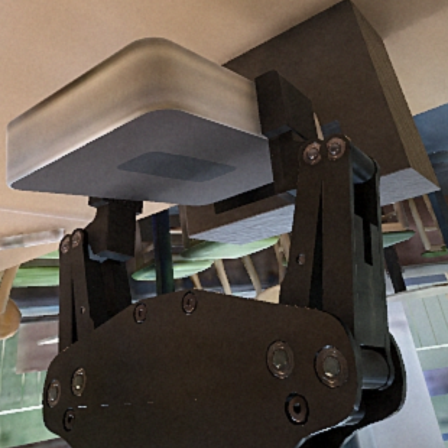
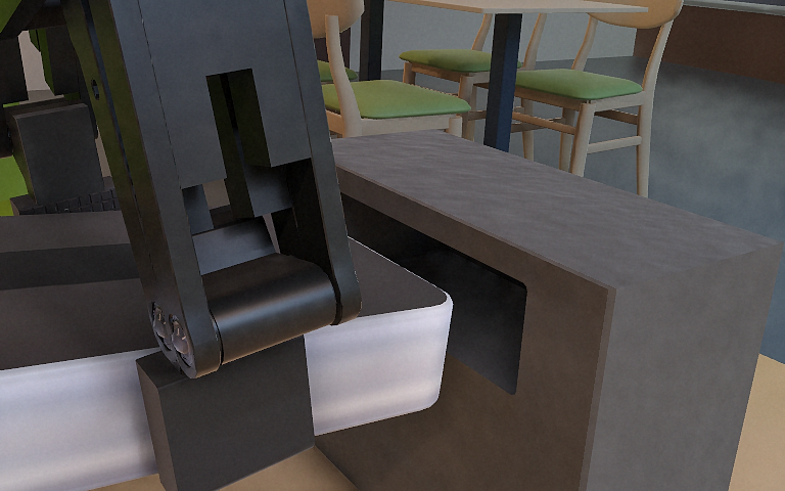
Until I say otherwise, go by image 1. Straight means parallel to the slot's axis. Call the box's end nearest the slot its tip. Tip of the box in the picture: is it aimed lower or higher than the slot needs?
higher

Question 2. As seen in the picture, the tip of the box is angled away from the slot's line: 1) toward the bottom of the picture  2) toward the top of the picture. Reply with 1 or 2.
2

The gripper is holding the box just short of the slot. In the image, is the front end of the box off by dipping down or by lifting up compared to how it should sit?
up

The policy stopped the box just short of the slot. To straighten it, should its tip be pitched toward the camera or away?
Its tip should be pitched toward the camera.

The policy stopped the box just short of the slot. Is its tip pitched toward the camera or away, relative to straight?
Its tip is pitched away from the camera.
